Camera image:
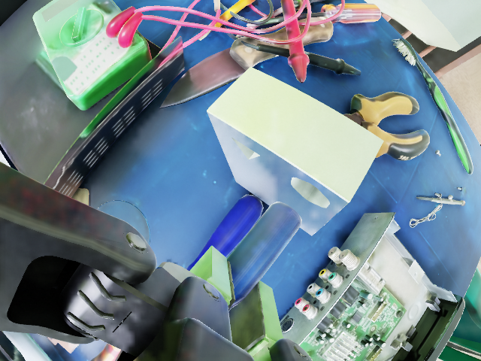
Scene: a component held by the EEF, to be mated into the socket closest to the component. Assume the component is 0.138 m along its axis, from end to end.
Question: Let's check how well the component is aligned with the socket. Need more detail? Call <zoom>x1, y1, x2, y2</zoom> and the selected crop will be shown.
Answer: <zoom>200, 160, 350, 310</zoom>
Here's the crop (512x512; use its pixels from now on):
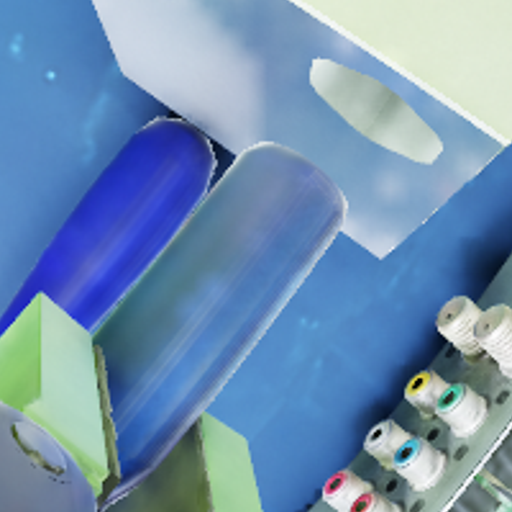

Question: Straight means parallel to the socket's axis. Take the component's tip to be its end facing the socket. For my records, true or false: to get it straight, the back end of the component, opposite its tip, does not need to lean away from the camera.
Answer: False

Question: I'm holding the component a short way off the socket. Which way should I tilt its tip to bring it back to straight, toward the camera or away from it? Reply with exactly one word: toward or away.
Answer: toward

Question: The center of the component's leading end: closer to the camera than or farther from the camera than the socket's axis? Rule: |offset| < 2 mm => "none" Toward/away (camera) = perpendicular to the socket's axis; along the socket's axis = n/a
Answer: Farther

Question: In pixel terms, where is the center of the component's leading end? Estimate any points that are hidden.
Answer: (305, 173)

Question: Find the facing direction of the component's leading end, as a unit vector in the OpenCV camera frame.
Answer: [0.63, -0.71, 0.33]

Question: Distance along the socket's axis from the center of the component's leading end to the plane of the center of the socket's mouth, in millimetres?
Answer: 9.9 mm

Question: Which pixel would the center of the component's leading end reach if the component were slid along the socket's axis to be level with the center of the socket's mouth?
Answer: (350, 110)

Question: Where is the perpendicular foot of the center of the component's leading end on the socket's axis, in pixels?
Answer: (327, 178)
